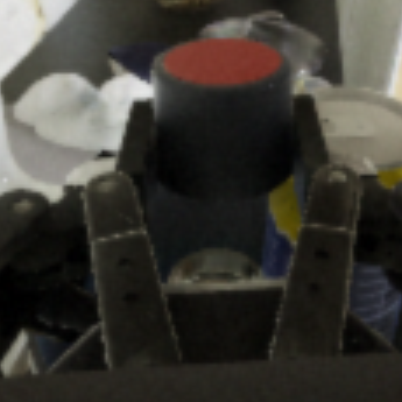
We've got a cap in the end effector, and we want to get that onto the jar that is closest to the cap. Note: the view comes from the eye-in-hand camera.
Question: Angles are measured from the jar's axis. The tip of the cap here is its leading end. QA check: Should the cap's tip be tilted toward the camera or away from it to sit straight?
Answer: The tip should be tilted 3° away from the camera.
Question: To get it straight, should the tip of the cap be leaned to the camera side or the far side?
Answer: Lean it 3° to the far side.
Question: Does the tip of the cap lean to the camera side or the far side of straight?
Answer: It leans to the camera side, by 3°.
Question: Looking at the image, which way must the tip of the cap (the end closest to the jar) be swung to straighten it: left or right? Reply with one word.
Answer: left
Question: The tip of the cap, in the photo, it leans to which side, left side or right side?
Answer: right
